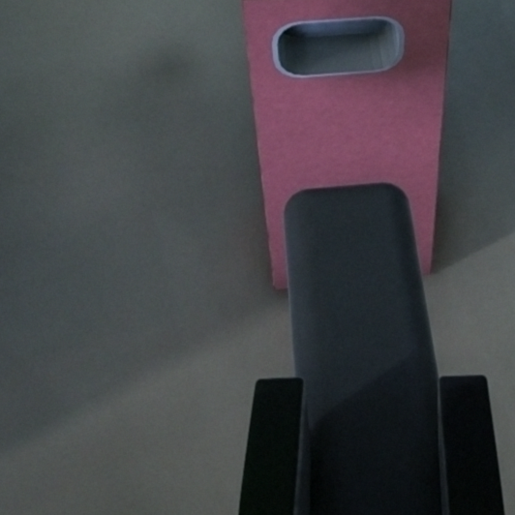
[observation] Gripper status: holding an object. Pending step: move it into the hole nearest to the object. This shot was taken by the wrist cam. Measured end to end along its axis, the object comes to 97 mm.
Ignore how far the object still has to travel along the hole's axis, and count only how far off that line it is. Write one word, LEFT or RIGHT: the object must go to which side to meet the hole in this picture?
RIGHT

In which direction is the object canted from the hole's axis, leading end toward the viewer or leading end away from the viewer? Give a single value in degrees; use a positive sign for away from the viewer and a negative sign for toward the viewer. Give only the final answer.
0.7

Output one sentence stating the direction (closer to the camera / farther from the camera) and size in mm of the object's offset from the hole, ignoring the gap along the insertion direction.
The object is 7.0 mm farther from the camera.

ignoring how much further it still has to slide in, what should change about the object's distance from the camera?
make it closer

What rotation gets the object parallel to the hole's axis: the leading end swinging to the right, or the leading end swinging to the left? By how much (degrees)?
0.1° right
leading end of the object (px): (344, 197)
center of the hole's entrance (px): (338, 47)
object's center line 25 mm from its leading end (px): (358, 308)
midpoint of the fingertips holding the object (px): (377, 426)
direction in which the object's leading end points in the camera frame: [-0.14, -0.75, 0.65]
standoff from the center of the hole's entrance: 33.2 mm
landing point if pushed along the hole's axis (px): (329, 72)
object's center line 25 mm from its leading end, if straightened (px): (358, 309)
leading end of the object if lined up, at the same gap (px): (354, 173)
